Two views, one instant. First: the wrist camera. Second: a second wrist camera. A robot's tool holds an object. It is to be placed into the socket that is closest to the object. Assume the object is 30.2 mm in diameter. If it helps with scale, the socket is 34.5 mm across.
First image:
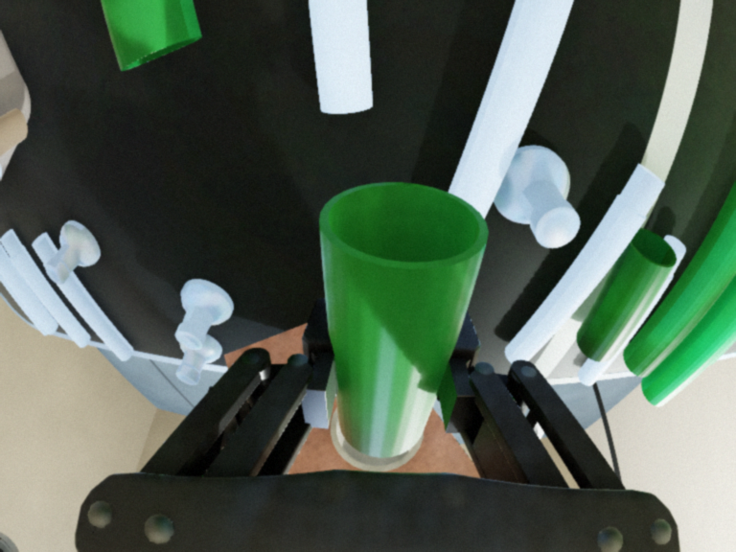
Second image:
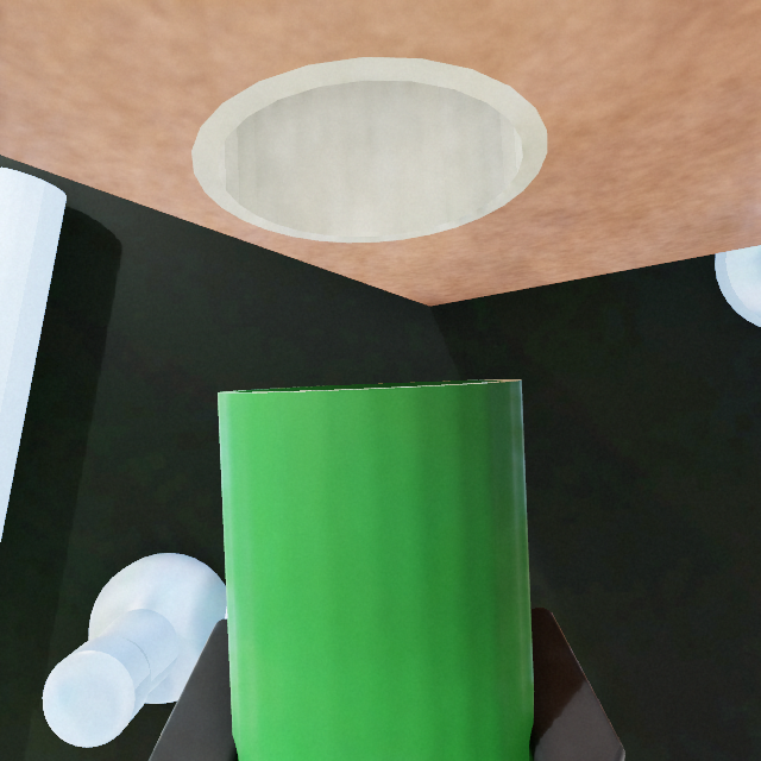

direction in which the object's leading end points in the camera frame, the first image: [-0.02, 0.77, 0.64]
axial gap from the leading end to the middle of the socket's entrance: 24.5 mm
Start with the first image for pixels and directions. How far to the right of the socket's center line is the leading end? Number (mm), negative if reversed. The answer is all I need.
1.5
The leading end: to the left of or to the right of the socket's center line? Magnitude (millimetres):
1.5 mm right
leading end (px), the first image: [382, 417]
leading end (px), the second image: [370, 385]
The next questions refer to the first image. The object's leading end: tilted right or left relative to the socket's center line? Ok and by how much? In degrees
1° left
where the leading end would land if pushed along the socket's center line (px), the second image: [358, 159]
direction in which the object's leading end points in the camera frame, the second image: [-0.04, -1.00, -0.01]
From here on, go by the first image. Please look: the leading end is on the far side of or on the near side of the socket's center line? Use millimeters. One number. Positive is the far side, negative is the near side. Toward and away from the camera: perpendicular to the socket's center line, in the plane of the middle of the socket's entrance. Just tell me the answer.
-5.1
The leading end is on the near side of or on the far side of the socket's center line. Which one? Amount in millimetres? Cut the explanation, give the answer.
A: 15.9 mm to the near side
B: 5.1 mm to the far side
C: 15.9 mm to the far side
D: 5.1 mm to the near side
D
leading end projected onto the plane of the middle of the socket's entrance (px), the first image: [379, 438]
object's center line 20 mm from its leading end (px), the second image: [378, 576]
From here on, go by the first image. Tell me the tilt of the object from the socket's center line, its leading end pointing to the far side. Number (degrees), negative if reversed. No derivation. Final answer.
-4
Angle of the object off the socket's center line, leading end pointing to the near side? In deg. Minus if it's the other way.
4
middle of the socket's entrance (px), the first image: [377, 427]
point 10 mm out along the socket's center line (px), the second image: [375, 264]
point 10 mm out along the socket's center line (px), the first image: [378, 418]
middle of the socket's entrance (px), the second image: [371, 182]
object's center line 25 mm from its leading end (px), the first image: [386, 381]
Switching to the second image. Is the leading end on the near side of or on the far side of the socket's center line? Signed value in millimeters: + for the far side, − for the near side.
-5.2
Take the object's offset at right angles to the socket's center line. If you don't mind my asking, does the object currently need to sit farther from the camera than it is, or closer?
farther
